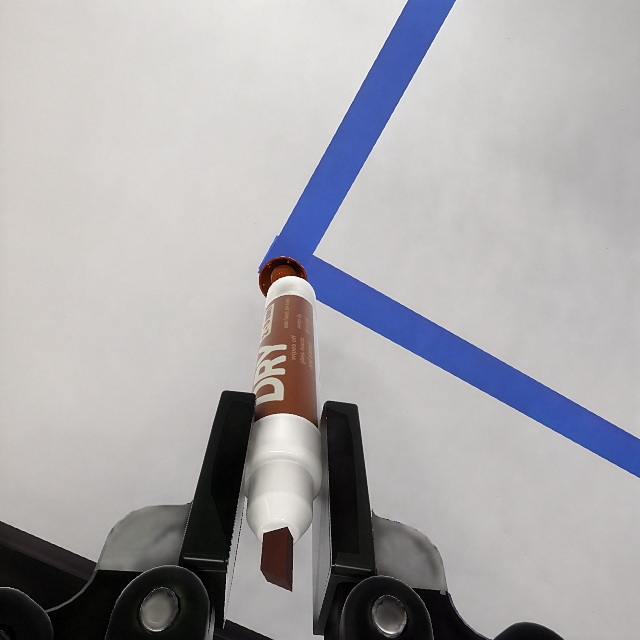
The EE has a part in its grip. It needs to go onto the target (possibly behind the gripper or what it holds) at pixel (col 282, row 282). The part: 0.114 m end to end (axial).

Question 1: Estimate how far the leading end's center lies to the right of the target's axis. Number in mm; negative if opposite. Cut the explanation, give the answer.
3.5
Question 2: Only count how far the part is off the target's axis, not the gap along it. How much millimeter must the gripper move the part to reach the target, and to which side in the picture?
3.5 mm to the left
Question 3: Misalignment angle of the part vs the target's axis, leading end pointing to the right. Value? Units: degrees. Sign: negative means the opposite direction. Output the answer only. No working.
0
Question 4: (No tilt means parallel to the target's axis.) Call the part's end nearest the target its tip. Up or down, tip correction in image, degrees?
Down 13°
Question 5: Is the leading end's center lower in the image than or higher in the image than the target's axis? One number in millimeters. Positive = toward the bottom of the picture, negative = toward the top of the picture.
4.4
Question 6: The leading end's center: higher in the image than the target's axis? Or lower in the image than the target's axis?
Lower
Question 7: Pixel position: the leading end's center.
(291, 298)
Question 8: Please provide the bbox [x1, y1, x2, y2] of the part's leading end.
[266, 275, 315, 320]
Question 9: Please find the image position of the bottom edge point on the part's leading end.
(291, 320)
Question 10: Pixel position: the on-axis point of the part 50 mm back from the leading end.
(287, 370)
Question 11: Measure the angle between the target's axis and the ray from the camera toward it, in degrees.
8°
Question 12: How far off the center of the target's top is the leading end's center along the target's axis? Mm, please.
Can't tell exactly from nearly end-on: about 3 to 23 mm. A look from the side would help.
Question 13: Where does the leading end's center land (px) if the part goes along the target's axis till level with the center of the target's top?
(291, 294)
